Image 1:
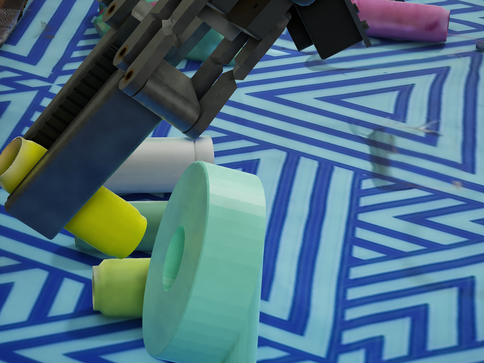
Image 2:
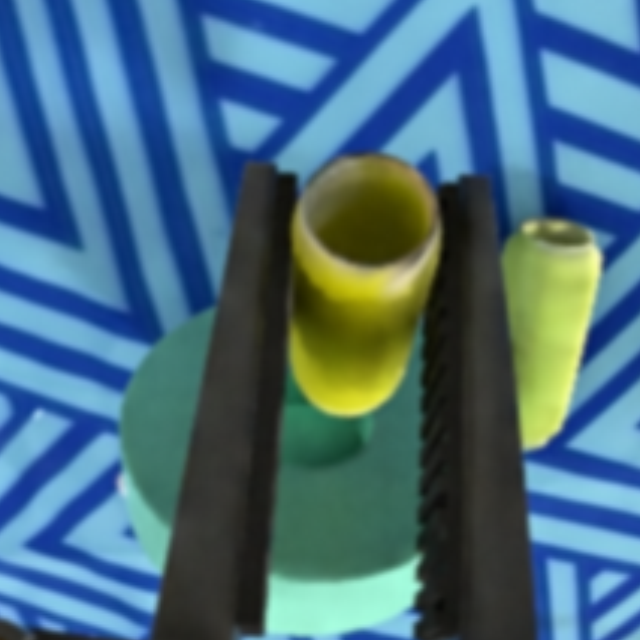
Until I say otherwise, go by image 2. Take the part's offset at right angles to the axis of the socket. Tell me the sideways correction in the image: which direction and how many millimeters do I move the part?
Left, 5.8 mm
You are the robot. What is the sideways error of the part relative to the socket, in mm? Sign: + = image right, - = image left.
+5.8 mm
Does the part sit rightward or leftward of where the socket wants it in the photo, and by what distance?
Rightward, 5.8 mm
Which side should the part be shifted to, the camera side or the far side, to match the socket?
The far side, 0.9 mm.
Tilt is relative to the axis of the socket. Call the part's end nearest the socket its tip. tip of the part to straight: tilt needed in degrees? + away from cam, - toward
-21°
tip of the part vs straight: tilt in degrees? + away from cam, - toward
+21°
